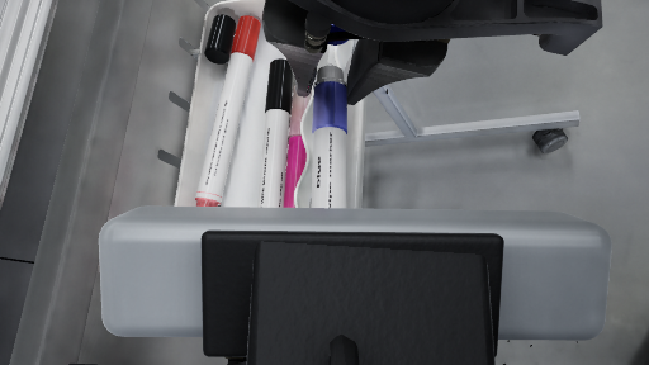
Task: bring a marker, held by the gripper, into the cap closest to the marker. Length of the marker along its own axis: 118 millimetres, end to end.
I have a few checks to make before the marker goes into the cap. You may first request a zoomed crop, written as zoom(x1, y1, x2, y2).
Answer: zoom(200, 0, 390, 190)
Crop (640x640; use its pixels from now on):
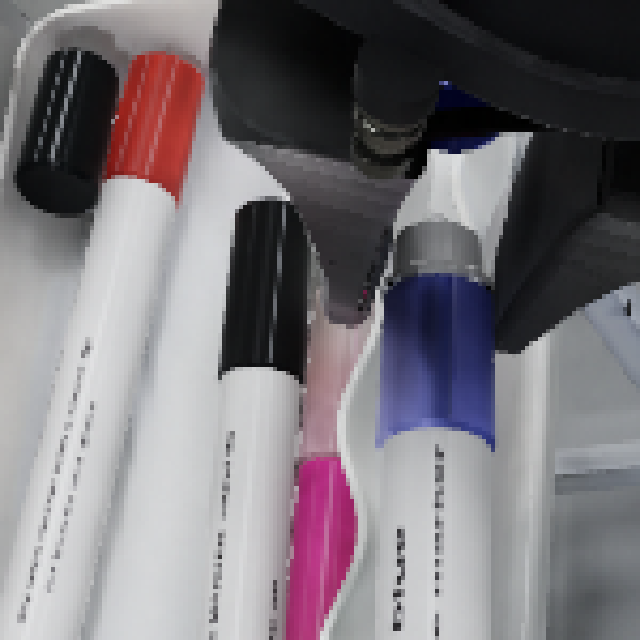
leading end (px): (437, 216)
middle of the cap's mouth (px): (450, 119)
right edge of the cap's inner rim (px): (496, 125)
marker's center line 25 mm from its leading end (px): (435, 364)
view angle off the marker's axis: 58 deg
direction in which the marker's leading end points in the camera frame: [0.02, -0.95, 0.30]
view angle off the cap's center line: 48 deg
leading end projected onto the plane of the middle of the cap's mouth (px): (450, 105)
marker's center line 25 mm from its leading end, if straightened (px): (421, 352)
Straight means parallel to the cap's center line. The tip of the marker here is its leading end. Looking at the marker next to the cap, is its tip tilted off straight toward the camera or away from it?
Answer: Its tip is tilted off toward the camera.
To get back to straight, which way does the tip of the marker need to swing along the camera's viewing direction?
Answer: Away from the camera
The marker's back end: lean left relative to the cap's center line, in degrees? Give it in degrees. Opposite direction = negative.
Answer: -5
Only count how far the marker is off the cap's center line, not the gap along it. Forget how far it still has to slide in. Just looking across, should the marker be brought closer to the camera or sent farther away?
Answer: farther away
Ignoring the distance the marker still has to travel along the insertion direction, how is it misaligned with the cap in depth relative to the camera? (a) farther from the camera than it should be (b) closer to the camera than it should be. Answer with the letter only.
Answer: b
